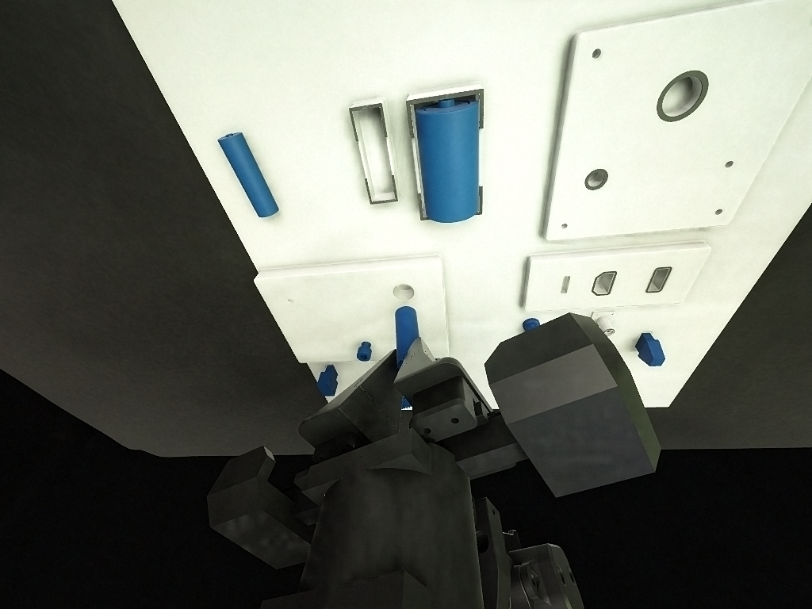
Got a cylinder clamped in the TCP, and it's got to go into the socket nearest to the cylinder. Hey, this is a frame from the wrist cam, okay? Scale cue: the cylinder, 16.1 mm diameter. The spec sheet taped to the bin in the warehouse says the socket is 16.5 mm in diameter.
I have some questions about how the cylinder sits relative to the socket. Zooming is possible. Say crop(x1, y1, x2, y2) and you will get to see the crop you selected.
crop(360, 260, 460, 360)
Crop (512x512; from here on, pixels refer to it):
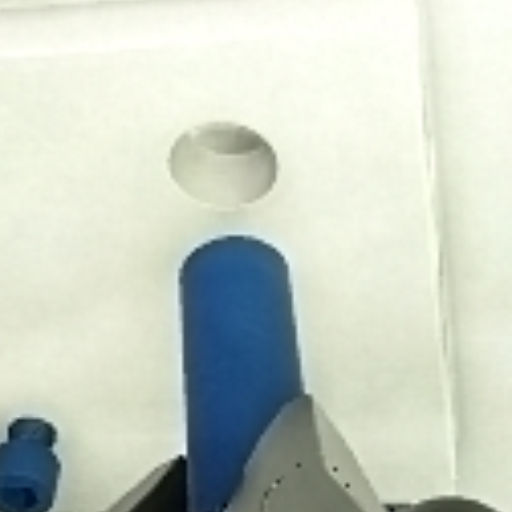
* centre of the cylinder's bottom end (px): [234, 275]
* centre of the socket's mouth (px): [223, 166]
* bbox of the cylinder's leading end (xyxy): [179, 233, 289, 315]
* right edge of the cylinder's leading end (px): [289, 277]
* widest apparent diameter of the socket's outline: 109 px
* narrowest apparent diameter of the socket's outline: 84 px
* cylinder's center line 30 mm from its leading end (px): [247, 427]
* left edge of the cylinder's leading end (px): [179, 273]
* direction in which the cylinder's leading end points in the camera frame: [-0.06, -0.64, 0.76]
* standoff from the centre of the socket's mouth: 20.8 mm
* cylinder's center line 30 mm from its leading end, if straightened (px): [217, 429]
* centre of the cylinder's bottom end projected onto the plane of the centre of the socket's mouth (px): [244, 185]
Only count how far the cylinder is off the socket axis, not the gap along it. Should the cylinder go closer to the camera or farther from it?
Closer
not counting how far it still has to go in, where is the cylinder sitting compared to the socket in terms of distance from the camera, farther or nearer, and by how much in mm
farther, 3.1 mm
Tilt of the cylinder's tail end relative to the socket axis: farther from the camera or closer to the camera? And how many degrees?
closer, 1.5 degrees
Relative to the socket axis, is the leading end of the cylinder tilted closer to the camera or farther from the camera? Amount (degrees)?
farther, 1.5 degrees
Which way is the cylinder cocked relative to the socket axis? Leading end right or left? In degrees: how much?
left, 7.4 degrees
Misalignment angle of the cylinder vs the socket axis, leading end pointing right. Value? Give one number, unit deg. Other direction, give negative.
-7.4
